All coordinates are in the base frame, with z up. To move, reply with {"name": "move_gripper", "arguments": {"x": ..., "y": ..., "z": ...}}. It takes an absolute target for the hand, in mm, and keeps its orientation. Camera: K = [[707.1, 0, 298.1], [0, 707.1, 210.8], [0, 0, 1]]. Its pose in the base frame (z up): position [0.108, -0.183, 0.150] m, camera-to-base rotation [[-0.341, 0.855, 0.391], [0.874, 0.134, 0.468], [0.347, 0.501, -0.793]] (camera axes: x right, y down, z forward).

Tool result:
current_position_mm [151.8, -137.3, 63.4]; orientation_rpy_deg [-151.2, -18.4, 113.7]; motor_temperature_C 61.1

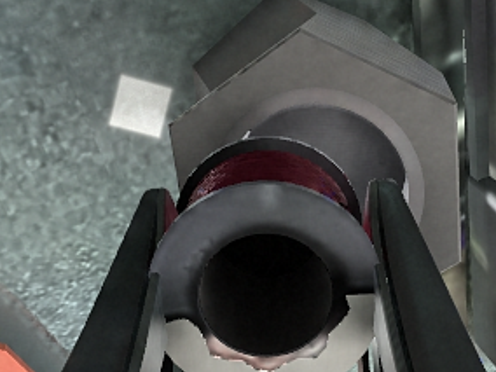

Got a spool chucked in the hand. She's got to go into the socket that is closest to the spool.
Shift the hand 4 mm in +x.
{"name": "move_gripper", "arguments": {"x": 155.8, "y": -137.3, "z": 63.4}}

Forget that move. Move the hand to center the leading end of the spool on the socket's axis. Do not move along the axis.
{"name": "move_gripper", "arguments": {"x": 146.9, "y": -132.4, "z": 65.9}}
